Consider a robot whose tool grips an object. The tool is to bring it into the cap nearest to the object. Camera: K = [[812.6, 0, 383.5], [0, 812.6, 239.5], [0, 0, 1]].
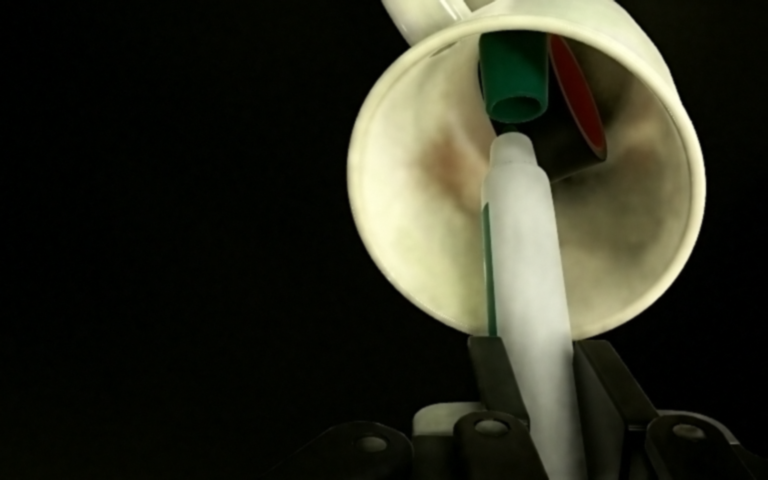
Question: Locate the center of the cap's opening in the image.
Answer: (516, 109)
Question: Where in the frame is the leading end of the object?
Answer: (509, 128)
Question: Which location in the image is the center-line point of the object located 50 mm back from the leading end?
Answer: (523, 273)
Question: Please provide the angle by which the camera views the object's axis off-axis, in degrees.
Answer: 42°
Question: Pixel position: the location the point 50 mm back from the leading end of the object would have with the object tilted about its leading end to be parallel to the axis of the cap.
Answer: (512, 305)
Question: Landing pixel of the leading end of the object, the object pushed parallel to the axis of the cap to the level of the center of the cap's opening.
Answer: (509, 116)
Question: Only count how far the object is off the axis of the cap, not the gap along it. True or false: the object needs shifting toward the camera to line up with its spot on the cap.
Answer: True
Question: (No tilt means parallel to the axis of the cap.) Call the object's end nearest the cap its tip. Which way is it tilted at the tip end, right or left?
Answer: left
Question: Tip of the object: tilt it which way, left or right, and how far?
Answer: 3° to the right
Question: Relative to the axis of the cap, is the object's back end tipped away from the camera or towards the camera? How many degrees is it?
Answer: Towards, 19°
